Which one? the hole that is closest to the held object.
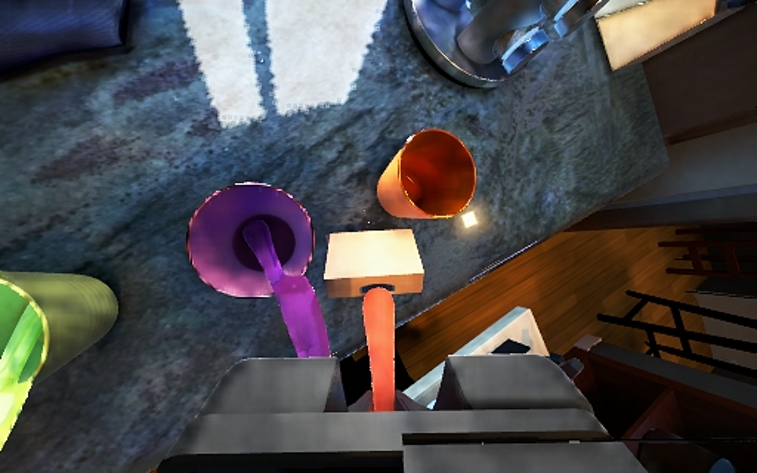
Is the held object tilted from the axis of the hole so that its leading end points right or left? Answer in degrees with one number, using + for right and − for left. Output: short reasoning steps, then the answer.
Leading end at x=378, y=289
50 mm back along its center line: x=382, y=356
If it were straight, that would be at x=383, y=351
The difference has a component of 0.7 px left
At about 1.63 px/mm, that's 0.7 / 1.63 = 0.4 mm
Its back end leans asin(0.4 / 50) = 0° that way
=> 0
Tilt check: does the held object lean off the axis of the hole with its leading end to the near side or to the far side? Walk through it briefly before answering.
Leading end at x=378, y=289
50 mm back along its center line: x=382, y=356
If it were straight, that would be at x=383, y=351
The difference has a component of 5.8 px to the far side
At about 0.87 px/mm, that's 5.8 / 0.87 = 6.7 mm
Its back end leans asin(6.7 / 50) = 8° that way, so its leading end points to the near side
=> Near side
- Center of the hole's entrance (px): x=377, y=288
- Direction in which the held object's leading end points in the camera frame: [-0.06, -0.69, 0.72]
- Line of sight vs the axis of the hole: 48 degrees
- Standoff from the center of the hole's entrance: 1.3 mm
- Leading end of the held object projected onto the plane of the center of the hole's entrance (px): x=377, y=287
